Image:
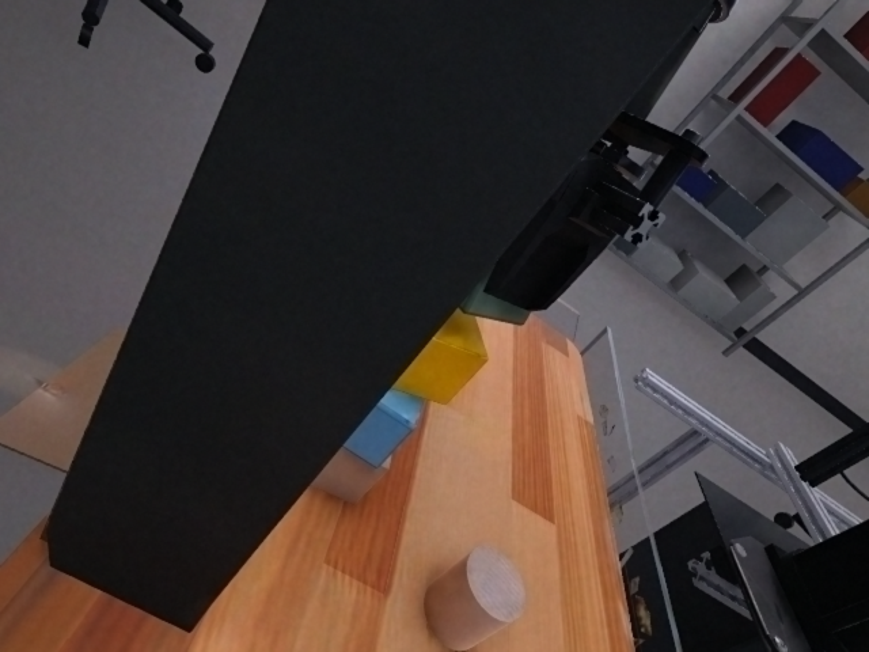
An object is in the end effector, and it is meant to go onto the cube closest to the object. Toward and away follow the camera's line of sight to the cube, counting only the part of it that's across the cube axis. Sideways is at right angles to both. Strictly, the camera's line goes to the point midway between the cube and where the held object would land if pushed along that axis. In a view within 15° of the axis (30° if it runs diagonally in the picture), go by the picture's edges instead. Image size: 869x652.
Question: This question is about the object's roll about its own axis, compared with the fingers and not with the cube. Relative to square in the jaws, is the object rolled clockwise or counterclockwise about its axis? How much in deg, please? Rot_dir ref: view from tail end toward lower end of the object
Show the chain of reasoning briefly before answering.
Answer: Across its lower end, its midline runs from (442, 294) to (502, 308)
Square in the fingers, that would run from (440, 291) to (505, 311)
So it's rolled about 8° counterclockwise
Final answer: 8° counterclockwise

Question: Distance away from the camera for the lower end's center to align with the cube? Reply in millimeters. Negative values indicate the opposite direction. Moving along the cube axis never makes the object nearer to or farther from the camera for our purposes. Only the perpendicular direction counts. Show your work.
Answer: Lower end at (474, 301), cube at (454, 322)
Gap along the axis ≈ 11.1 mm
Pushed straight on, it lands at (456, 321)
Its miss has a component of 2.2 px away from the camera
Scale that way ≈ 1.23 px/mm
Offset = 2.2 / 1.23 = 1.8 mm
Final answer: -1.8

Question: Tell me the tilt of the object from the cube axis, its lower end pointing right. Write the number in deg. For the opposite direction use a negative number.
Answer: +13

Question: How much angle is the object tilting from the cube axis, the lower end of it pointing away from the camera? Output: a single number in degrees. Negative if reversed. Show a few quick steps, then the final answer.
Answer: Lower end at (474, 301)
10 mm back along its center line: (486, 278)
If it were straight, that would be at (490, 282)
The difference has a component of 1.6 px away from the camera
At about 1.05 px/mm, that's 1.6 / 1.05 = 1.5 mm
Its tail end leans asin(1.5 / 10) = 9° that way, so its lower end points toward the camera
Final answer: -9

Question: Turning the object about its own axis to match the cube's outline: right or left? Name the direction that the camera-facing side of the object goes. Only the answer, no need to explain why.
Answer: Left
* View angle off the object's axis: 74°
